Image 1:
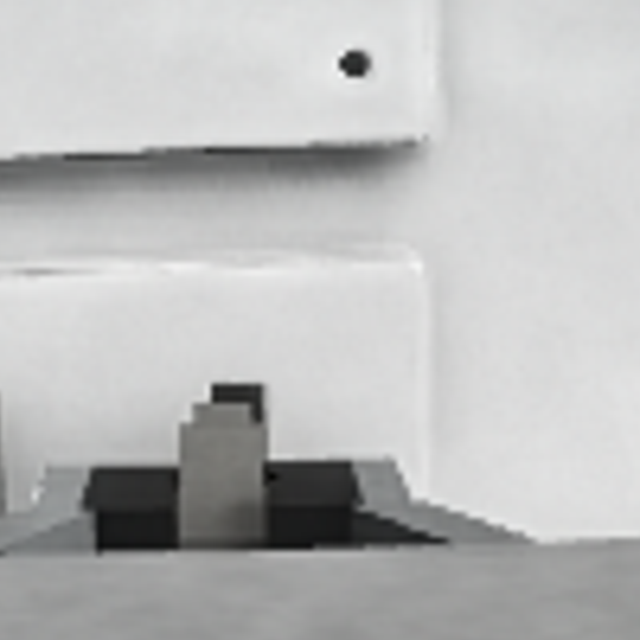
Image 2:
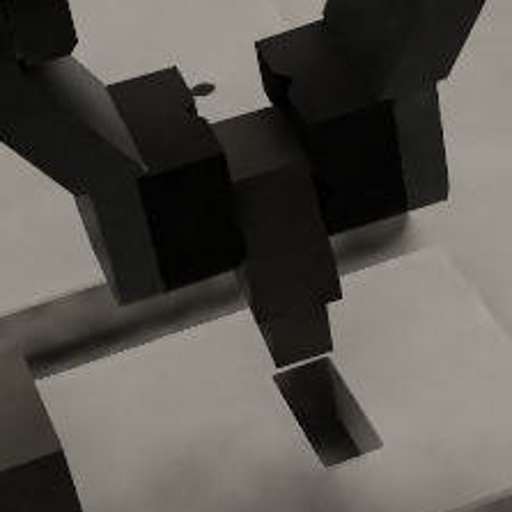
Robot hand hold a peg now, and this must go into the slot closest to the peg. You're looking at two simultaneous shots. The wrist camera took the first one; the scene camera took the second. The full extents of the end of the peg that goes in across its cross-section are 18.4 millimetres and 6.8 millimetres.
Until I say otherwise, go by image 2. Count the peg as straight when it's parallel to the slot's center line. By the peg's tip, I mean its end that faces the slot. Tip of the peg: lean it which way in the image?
Right
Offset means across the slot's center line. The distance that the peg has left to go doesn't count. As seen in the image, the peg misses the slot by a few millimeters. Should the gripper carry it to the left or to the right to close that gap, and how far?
To the right, 2.7 mm
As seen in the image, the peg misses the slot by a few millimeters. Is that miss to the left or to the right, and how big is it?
To the left, 2.7 mm
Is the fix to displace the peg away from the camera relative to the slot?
No
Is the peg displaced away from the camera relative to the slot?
Yes
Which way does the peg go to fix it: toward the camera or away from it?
Toward the camera, 1.3 mm.
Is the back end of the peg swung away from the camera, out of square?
No
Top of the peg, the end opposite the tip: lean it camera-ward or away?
Away
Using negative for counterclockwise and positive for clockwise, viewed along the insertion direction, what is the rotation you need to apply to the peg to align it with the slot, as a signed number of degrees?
-3°
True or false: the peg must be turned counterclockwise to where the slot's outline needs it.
True
